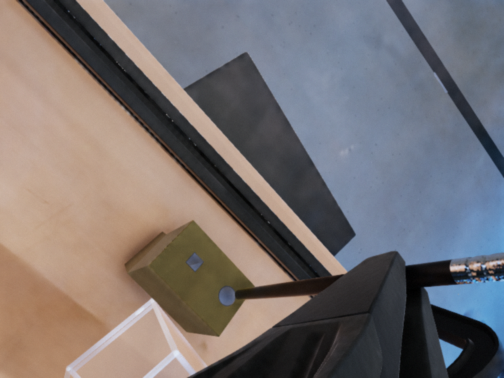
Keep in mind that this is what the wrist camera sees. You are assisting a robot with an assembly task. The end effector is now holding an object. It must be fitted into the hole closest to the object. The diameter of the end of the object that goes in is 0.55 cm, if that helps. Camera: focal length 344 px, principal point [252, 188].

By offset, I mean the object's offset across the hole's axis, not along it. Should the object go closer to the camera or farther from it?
Closer
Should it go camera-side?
Yes.
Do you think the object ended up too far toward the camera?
No
